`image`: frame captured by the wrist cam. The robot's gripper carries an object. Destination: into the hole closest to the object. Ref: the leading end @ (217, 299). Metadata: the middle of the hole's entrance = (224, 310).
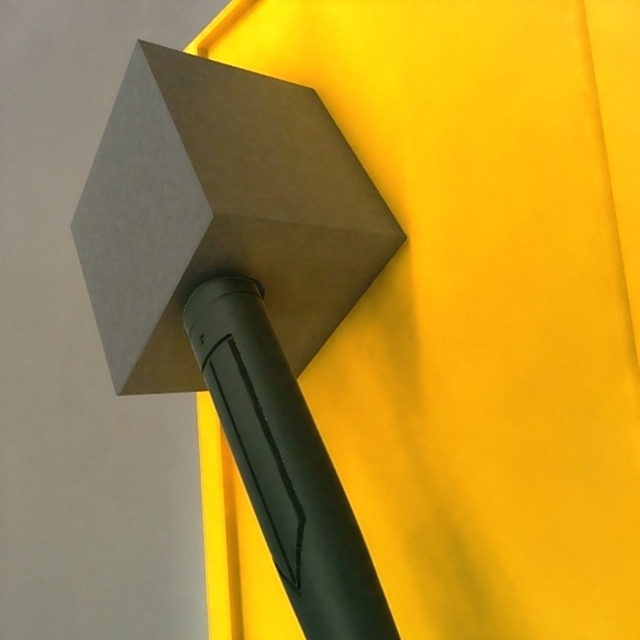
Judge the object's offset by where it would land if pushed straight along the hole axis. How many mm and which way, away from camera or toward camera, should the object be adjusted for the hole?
5.8 mm away from the camera.
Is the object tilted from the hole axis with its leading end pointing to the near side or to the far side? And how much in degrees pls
0°
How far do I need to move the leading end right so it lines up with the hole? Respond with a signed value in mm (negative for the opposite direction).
+0.5
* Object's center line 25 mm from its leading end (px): (256, 397)
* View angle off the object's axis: 54°
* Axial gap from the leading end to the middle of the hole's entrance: 0.8 mm
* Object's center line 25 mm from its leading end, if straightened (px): (256, 397)
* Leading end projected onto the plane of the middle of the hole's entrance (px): (216, 296)
